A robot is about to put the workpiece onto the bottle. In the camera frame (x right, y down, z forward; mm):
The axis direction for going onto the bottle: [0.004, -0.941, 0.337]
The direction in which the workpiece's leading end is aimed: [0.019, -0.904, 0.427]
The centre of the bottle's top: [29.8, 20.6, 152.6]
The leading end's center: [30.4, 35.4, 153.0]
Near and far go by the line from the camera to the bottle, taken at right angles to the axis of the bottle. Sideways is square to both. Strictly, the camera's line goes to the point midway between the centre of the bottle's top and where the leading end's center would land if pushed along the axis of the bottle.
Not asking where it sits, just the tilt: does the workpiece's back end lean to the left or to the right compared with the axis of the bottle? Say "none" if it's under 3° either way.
none
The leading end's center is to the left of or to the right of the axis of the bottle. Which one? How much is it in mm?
Left, 0.3 mm
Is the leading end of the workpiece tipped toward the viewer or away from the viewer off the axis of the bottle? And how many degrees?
Away, 6°
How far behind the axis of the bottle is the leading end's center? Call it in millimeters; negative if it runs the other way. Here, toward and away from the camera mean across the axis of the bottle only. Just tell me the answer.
+5.4
